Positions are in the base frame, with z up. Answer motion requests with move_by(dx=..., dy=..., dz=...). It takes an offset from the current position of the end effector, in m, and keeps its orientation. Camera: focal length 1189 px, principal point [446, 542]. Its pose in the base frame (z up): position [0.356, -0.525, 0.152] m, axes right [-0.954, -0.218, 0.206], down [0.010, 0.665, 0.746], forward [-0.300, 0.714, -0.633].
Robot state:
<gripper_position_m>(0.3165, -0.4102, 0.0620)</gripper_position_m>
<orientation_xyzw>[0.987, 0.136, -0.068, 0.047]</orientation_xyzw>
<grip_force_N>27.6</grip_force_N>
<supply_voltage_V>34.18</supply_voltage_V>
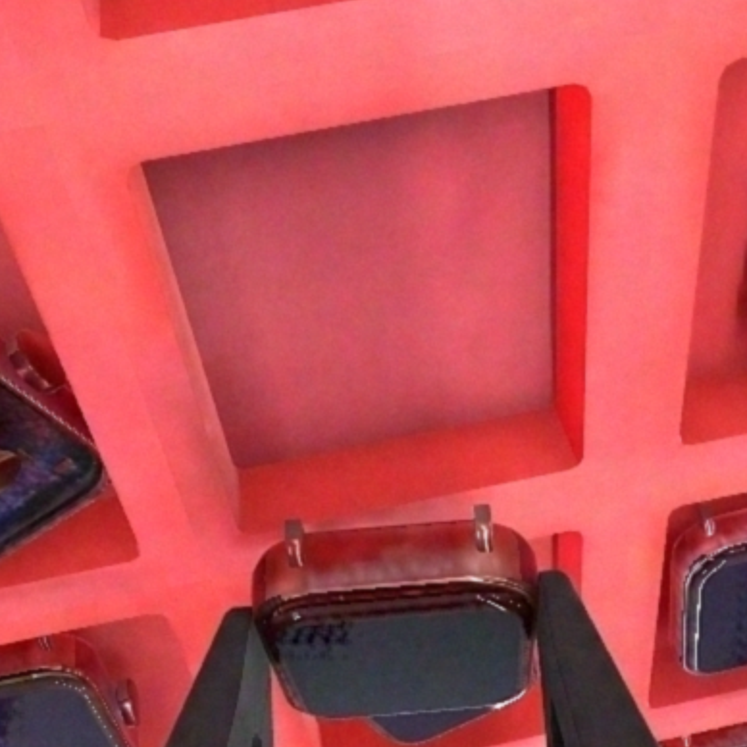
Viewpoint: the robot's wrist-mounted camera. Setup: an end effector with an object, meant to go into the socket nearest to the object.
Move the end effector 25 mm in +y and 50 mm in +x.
move_by(dx=0.0500, dy=0.0250, dz=0.0000)

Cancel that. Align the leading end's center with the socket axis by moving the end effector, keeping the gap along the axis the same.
move_by(dx=0.0009, dy=-0.0223, dz=0.0000)

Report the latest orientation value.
[0.987, 0.136, -0.068, 0.047]
